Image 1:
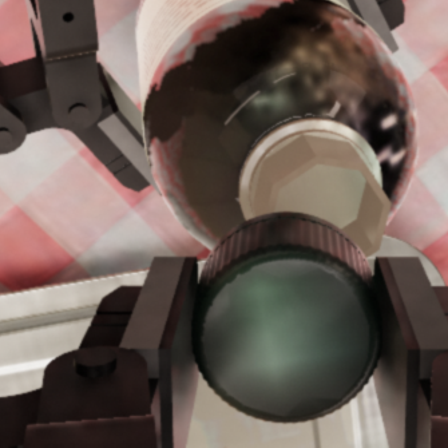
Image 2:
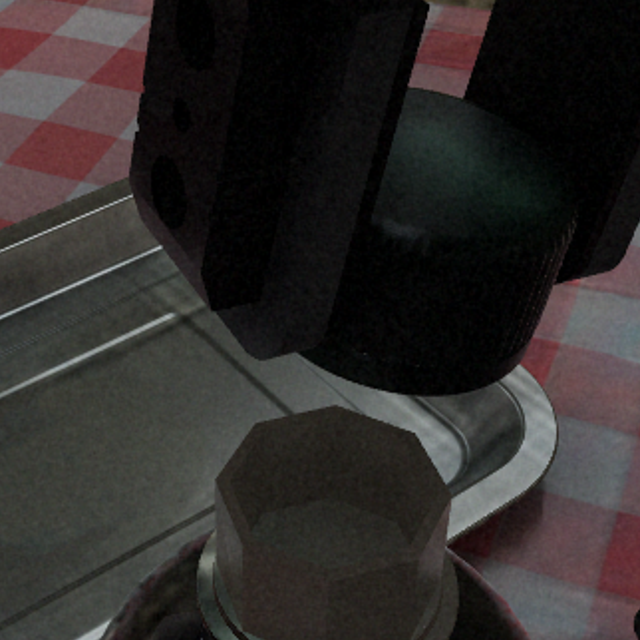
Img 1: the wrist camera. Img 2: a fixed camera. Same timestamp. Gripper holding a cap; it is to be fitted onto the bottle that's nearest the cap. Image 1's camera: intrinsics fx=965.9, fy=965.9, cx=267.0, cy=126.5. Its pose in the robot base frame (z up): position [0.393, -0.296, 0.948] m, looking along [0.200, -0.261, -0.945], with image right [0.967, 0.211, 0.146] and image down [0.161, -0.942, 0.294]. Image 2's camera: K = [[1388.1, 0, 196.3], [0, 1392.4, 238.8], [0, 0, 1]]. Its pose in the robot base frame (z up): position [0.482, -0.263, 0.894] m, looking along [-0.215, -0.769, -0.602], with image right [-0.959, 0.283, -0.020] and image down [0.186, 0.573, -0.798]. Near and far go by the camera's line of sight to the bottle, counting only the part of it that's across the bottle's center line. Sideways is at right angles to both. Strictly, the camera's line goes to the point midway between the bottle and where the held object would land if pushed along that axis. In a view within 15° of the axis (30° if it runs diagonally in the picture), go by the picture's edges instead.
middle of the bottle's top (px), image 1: (327, 218)
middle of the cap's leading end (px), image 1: (286, 295)
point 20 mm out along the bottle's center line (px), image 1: (352, 265)
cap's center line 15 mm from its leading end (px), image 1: (287, 333)
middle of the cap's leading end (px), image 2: (388, 297)
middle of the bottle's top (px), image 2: (332, 487)
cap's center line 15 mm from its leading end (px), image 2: (424, 178)
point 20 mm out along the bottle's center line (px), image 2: (340, 341)
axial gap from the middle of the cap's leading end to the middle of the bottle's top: 17 mm
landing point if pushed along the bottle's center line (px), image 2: (378, 414)
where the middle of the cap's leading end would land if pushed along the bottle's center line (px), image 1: (271, 254)

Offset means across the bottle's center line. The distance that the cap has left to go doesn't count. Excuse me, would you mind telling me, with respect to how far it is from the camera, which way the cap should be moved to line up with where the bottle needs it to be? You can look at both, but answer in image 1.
Nearer the camera

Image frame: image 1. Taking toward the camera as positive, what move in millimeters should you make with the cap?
2 mm

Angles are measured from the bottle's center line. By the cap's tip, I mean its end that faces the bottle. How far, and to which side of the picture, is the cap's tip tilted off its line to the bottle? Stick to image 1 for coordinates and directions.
7° to the right

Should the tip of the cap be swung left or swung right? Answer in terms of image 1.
It should be swung left.

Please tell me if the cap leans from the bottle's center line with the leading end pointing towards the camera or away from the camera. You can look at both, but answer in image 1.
away

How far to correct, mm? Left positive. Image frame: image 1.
-12 mm

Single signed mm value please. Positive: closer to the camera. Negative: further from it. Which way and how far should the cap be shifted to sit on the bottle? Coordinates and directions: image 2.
11
